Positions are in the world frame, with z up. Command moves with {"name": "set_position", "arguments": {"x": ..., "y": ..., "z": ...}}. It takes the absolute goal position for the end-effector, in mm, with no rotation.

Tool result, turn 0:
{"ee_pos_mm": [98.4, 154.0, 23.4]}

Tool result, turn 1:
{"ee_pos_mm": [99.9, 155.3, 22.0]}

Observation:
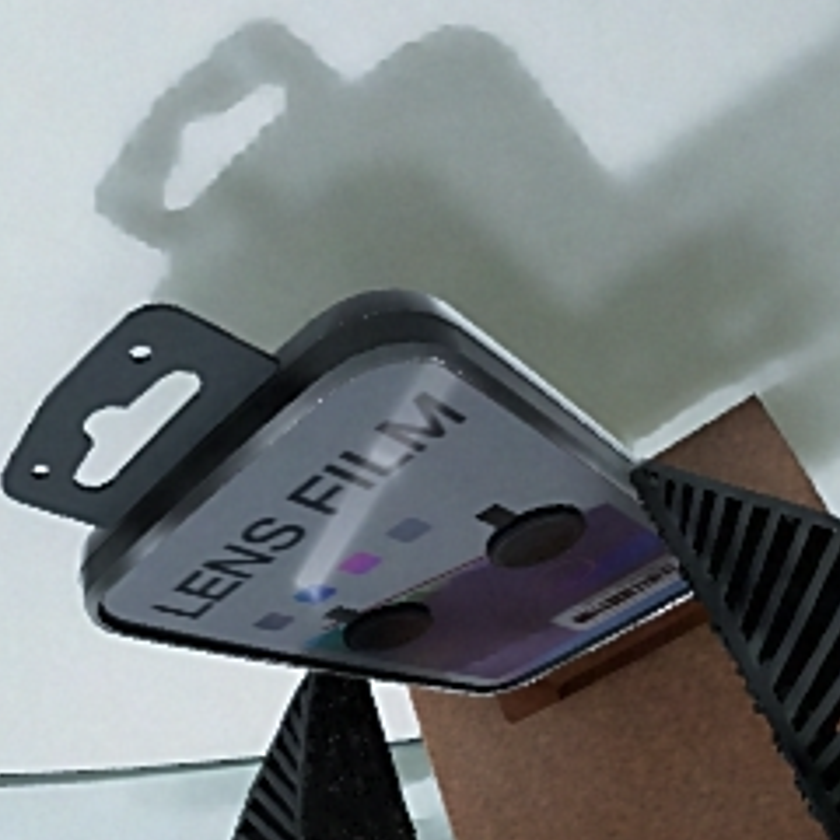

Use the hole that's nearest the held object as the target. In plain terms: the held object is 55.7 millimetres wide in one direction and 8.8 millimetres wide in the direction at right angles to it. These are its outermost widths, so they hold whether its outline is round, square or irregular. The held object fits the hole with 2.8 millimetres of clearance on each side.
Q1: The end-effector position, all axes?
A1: [99.9, 155.3, 22.0]
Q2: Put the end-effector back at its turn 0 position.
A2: {"name": "set_position", "arguments": {"x": 98.4, "y": 154.0, "z": 23.4}}
